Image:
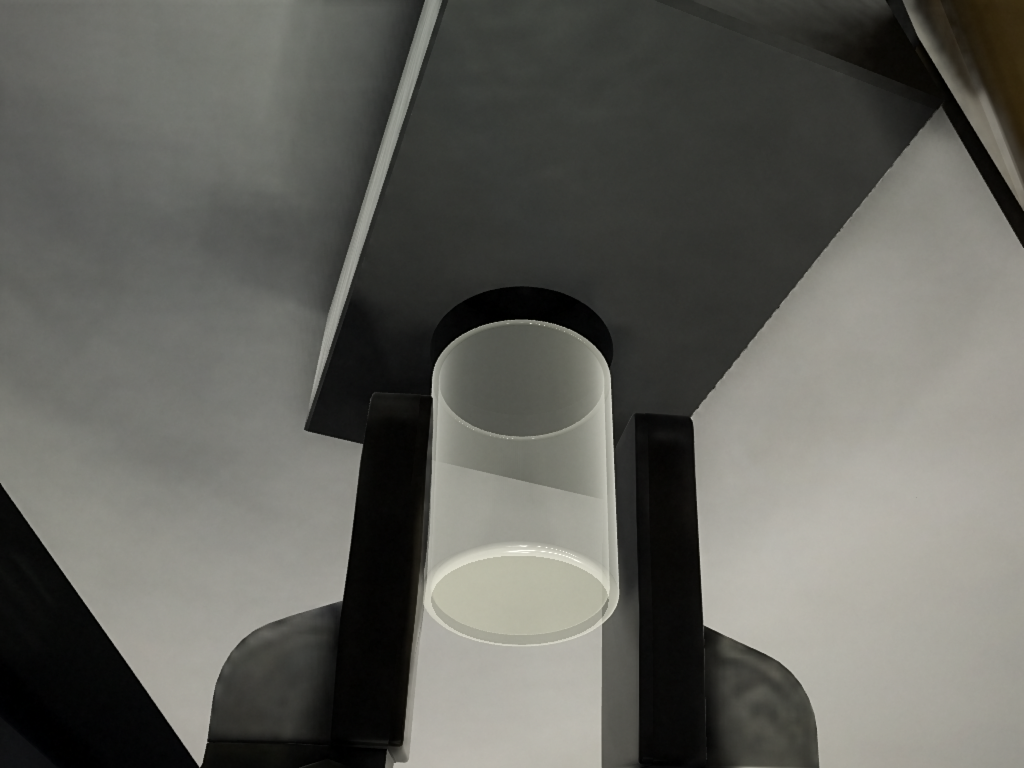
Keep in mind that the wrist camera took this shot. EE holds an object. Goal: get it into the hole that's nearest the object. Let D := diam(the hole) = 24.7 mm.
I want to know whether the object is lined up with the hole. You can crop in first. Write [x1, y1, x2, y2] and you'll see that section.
[270, 190, 810, 730]
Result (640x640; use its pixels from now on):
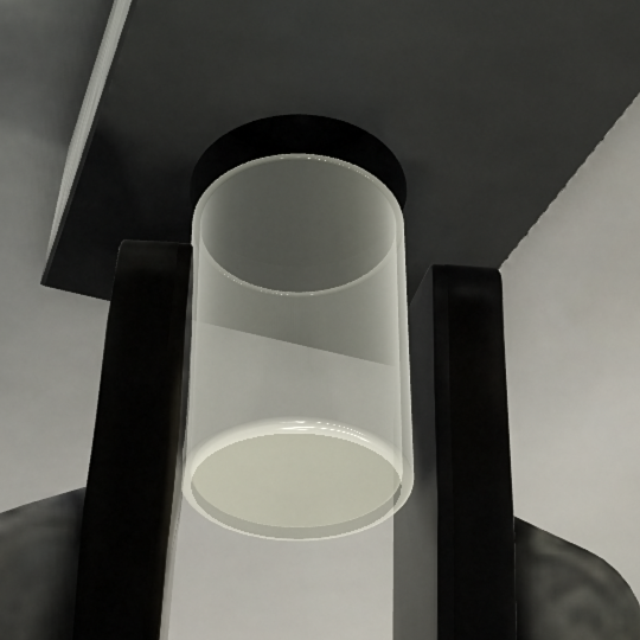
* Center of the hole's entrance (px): x=298, y=196
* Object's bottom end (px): x=298, y=229
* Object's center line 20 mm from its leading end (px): x=297, y=373
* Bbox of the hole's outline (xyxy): [189, 115, 406, 266]
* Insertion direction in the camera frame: [0.01, -0.74, 0.68]
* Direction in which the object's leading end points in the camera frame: [0.01, -0.73, 0.68]
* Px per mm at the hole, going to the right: 8.8
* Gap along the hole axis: 3 mm
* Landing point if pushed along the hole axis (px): x=298, y=210

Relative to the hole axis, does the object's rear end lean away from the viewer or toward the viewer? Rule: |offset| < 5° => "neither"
neither

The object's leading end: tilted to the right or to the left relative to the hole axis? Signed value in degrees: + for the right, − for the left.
0

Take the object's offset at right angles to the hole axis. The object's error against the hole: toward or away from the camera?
Away
